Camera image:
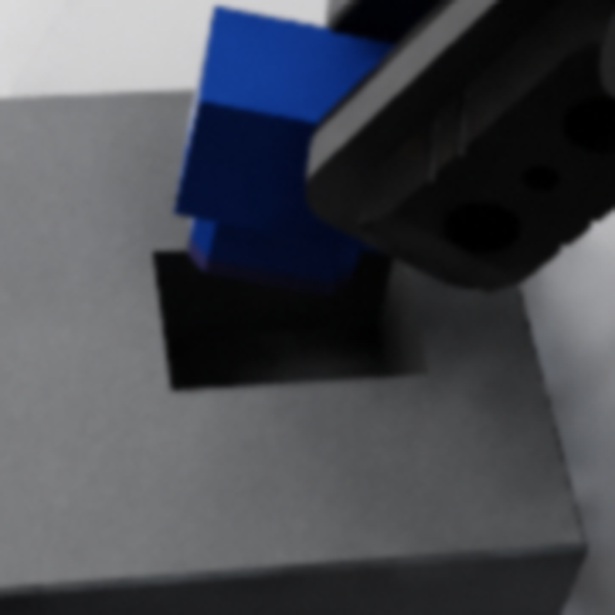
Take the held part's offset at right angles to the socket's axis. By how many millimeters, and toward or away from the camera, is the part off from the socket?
4.6 mm away from the camera.

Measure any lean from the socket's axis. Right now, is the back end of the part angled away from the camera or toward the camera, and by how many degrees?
Away from the camera, 3 degrees

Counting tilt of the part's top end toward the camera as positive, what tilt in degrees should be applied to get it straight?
3°

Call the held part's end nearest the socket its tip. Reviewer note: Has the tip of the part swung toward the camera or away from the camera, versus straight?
The tip has swung 3° toward the camera.

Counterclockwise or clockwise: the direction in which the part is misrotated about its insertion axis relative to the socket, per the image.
clockwise

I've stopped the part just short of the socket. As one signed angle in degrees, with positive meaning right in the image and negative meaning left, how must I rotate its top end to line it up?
-4°

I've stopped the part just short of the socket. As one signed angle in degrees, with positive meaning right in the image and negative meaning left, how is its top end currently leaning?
4°

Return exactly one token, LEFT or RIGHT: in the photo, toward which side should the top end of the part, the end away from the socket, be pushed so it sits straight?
LEFT

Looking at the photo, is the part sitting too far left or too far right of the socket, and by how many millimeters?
Too far left, 2.7 mm

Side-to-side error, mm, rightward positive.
-2.7 mm
